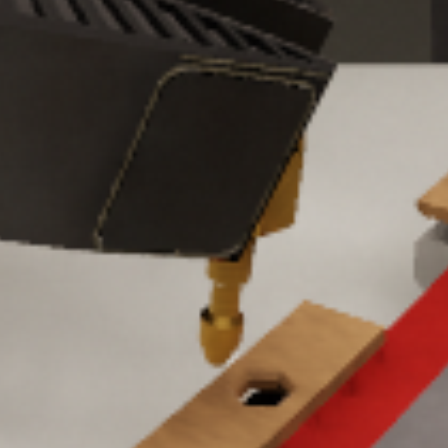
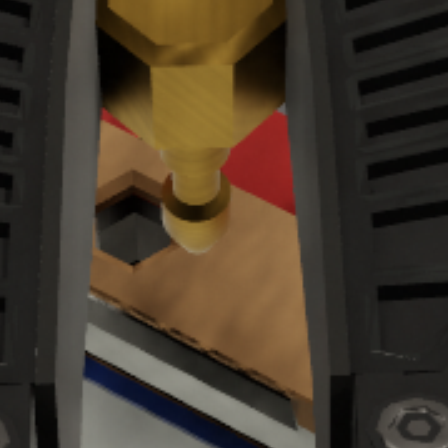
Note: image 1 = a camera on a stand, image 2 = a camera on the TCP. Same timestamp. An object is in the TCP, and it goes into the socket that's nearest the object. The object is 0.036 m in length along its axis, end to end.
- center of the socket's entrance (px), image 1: x=262, y=388
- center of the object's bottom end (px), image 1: x=216, y=363
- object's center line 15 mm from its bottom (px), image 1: x=228, y=269
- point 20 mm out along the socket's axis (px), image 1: x=258, y=267
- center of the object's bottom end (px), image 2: x=197, y=242
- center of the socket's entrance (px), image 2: x=132, y=220
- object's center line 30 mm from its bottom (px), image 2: x=191, y=30
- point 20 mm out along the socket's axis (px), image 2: x=124, y=121
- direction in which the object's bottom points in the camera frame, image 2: [-0.01, 0.71, 0.70]
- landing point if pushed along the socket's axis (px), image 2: x=198, y=280
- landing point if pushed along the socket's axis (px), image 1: x=218, y=411
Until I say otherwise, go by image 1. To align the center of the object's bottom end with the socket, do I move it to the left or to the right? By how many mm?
right, 6 mm
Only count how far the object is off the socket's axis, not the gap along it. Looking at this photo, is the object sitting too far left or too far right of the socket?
It's sitting too far left.
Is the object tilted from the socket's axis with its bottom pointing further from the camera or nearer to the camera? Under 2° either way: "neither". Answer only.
neither
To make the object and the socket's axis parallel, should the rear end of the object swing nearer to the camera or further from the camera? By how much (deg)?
further, 1°
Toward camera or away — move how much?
5 mm away from the camera.
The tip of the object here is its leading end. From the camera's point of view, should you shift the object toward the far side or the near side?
The far side
